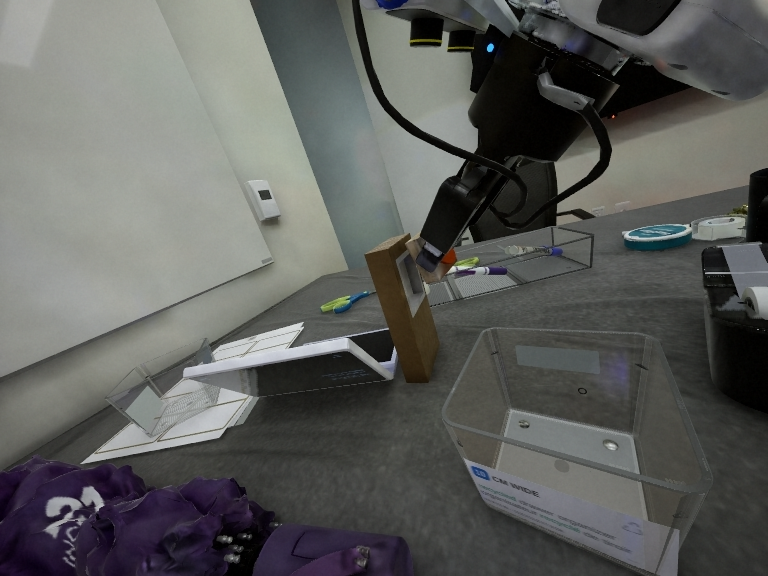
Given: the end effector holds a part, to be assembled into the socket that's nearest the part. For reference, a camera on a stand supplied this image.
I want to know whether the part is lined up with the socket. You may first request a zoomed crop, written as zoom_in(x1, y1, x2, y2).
zoom_in(340, 200, 500, 360)
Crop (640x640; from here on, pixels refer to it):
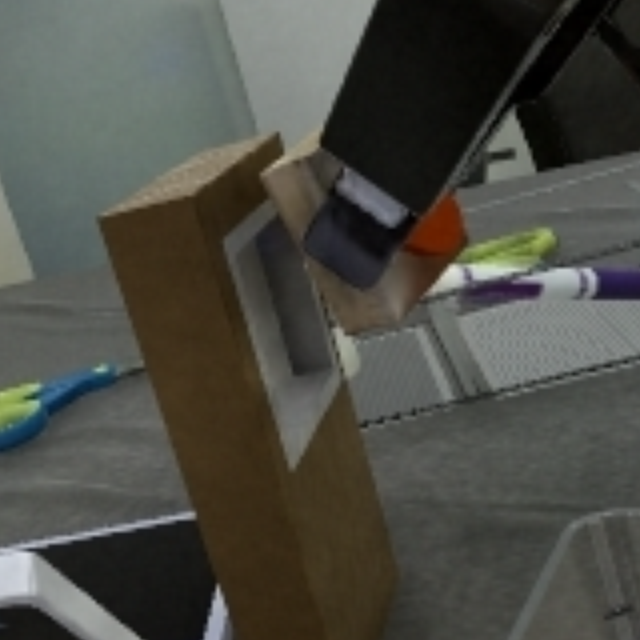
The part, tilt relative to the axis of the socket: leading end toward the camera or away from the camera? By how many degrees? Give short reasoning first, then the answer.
If it were straight, the part would be seen about 75° from end-on
It's seen about 54° from end-on
Its tail end leans 75 - 54 = 21° toward the camera, so its leading end points away from the camera
Answer: away, 21°
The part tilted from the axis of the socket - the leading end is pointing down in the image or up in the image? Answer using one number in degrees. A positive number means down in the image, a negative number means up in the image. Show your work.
Leading end at [343, 220]
10 mm back along its center line: [372, 209]
If it were straight, that would be at [378, 212]
The difference has a component of 3.4 px up in the image
At about 3.67 px/mm, that's 3.4 / 3.67 = 0.9 mm
Its tail end leans asin(0.9 / 10) = 5° that way, so its leading end points down in the image
Answer: +5
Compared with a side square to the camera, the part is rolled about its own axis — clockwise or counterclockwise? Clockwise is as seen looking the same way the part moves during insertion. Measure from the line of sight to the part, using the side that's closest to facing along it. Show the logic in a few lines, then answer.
Across its leading end, its midline runs from [302, 140] to [383, 296]
Square to the camera, that would run from [314, 134] to [372, 304]
So it's rolled about 15° counterclockwise
Answer: counterclockwise
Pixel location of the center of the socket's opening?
[289, 318]
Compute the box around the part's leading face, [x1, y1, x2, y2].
[257, 108, 418, 339]
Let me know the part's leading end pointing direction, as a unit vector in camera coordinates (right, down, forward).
[-0.66, 0.19, 0.72]
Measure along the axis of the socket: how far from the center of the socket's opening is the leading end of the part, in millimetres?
18.4 mm
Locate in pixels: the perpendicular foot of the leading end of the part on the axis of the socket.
[352, 307]
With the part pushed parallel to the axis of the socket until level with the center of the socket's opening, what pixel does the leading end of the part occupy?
[282, 233]
